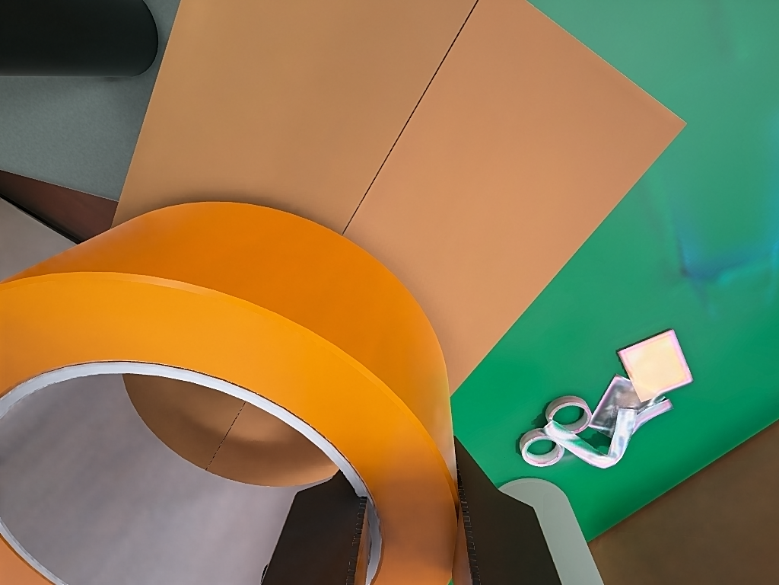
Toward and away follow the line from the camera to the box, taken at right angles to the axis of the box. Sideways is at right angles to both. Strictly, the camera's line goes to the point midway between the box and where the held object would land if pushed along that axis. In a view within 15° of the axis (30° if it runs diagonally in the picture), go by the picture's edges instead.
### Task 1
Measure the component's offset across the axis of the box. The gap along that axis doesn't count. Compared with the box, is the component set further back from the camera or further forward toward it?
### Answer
Further back
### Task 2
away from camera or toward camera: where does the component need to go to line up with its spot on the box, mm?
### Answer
toward camera, 7.3 mm
